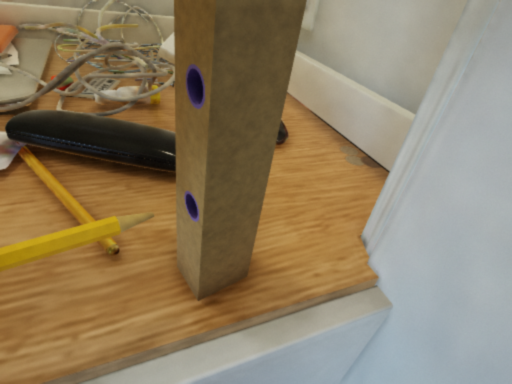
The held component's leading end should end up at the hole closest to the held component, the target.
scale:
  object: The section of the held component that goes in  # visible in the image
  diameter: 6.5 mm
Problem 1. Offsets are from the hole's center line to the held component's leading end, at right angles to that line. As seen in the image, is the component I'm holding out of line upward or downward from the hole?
upward
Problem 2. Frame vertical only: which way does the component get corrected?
Toward the bottom
